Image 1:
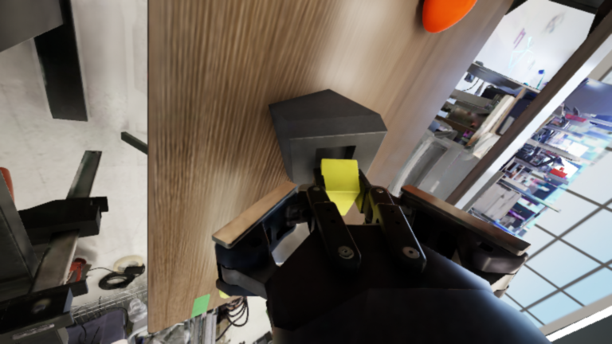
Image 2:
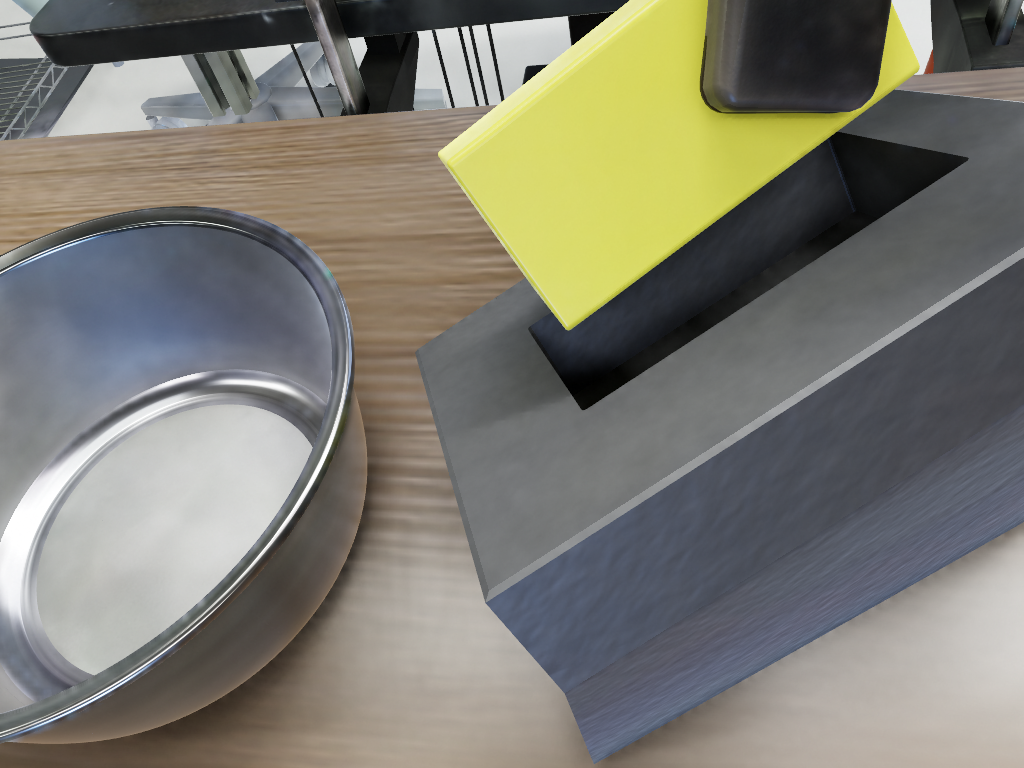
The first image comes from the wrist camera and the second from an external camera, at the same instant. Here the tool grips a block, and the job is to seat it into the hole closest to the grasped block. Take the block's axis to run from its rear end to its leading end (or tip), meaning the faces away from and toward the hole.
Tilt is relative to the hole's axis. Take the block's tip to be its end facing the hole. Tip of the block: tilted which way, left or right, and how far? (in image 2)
6° to the right
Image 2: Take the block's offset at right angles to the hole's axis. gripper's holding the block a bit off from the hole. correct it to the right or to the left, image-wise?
to the left
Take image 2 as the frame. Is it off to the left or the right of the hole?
right
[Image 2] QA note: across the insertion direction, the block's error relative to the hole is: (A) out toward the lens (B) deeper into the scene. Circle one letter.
B
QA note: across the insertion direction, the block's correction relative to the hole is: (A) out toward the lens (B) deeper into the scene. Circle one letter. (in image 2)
A
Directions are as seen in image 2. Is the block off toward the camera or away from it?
away
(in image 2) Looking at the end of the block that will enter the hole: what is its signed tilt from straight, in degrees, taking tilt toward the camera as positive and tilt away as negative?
6°
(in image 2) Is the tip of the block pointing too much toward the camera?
Yes
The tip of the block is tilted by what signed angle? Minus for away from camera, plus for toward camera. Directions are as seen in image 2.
+6°
